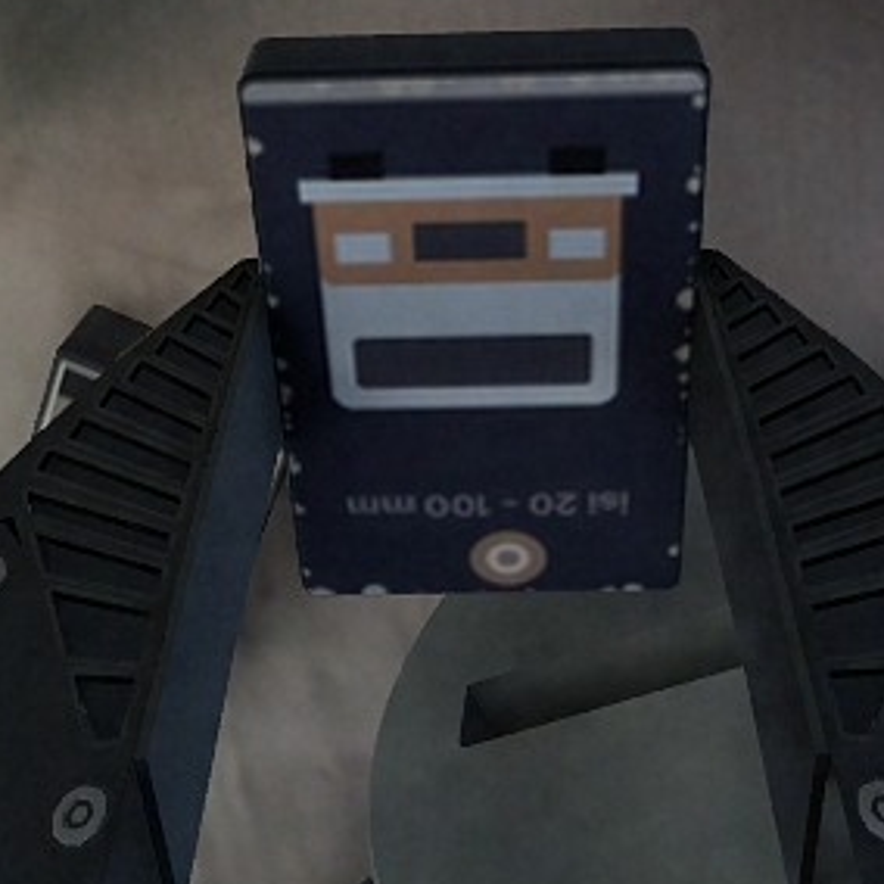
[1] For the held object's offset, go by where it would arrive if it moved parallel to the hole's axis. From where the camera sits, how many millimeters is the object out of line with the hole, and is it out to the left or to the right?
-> 10 mm, to the left
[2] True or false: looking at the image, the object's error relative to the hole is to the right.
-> False
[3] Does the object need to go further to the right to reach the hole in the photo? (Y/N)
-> Y
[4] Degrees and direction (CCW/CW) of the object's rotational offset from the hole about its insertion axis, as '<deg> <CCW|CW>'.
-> 5.5 CCW
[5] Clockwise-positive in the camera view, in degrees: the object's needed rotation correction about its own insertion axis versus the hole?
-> 5.5°
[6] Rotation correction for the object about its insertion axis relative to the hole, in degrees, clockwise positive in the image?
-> +5.5
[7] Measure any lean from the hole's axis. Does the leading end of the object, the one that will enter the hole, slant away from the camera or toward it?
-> away
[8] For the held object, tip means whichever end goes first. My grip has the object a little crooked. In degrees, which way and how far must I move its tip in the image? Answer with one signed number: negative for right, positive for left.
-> -19.8°
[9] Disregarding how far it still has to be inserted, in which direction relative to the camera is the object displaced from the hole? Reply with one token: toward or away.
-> away
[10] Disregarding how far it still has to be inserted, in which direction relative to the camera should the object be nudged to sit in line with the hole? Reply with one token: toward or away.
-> toward
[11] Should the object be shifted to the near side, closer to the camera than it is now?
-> Yes
